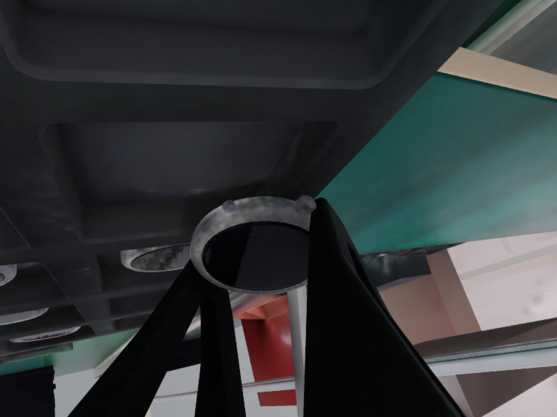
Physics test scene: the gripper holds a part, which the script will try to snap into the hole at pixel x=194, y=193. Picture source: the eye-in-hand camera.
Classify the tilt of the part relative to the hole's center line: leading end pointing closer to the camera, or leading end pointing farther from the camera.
Farther
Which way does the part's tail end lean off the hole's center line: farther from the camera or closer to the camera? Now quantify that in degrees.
22 degrees closer
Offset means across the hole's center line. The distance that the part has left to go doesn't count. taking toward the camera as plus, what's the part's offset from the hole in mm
-24.8 mm
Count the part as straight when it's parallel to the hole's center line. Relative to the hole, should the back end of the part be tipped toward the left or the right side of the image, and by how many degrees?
Toward the right side, 11 degrees
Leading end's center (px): (263, 240)
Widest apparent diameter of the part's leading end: 137 px
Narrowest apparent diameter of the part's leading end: 84 px
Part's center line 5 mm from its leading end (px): (263, 252)
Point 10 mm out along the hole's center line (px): (200, 227)
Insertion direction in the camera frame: [-0.23, -0.92, 0.33]
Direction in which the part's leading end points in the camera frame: [-0.05, -0.74, 0.67]
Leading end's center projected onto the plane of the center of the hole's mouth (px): (256, 211)
